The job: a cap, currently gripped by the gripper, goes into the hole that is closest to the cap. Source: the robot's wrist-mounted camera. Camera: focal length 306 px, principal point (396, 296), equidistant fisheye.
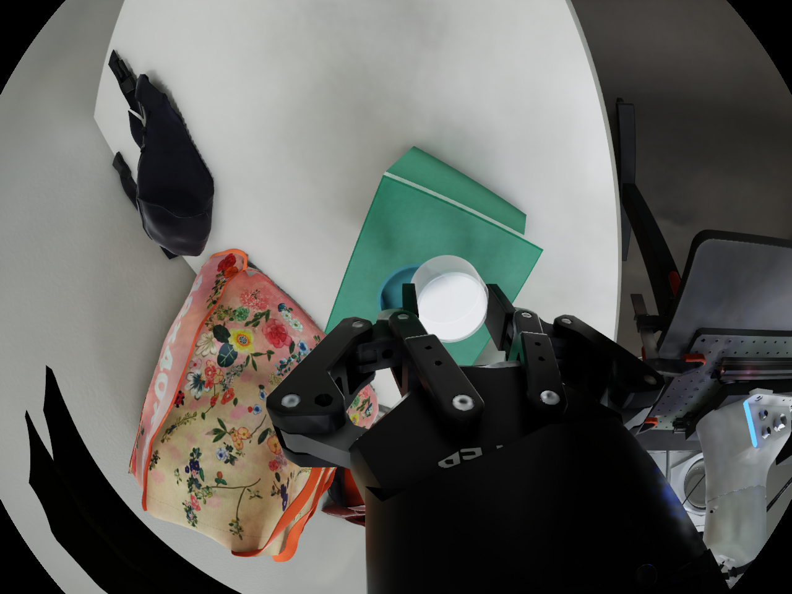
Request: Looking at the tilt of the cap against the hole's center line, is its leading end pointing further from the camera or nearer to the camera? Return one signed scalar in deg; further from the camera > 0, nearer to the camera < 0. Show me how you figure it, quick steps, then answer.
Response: If it were straight, the cap would be seen about 27° from end-on
It's seen about 22° from end-on
Its back end leans 27 - 22 = 5° nearer to the camera, so its leading end points further from the camera
Final answer: 5

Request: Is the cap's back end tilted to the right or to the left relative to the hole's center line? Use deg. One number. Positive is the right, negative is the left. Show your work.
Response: Leading end at (445, 290)
20 mm back along its center line: (450, 303)
If it were straight, that would be at (450, 306)
The difference has a component of 0.7 px to the right
At about 1.77 px/mm, that's 0.7 / 1.77 = 0.4 mm
Its back end leans asin(0.4 / 20) = 1° that way, so its leading end points to the left
Final answer: 1

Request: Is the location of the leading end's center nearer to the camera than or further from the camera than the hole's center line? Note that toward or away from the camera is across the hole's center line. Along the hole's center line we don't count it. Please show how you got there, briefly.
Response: Leading end at (445, 290), hole at (416, 301)
Gap along the axis ≈ 3.7 mm
Pushed straight in, it lands at (444, 288)
Its miss has a component of 7.1 px nearer to the camera
Scale that way ≈ 1.41 px/mm
Offset = 7.1 / 1.41 = 5.0 mm
Final answer: Nearer

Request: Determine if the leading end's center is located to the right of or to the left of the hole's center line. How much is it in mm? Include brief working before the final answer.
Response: Leading end at (445, 290), hole at (416, 301)
Gap along the axis ≈ 3.7 mm
Pushed straight in, it lands at (444, 288)
Its miss has a component of 30.0 px to the right
Scale that way ≈ 1.57 px/mm
Offset = 30.0 / 1.57 = 19.1 mm
Final answer: Right, 19.1 mm
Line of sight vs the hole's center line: 28°
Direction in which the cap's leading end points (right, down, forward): [0.00, -0.37, 0.93]
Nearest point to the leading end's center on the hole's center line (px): (417, 304)
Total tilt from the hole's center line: 5°
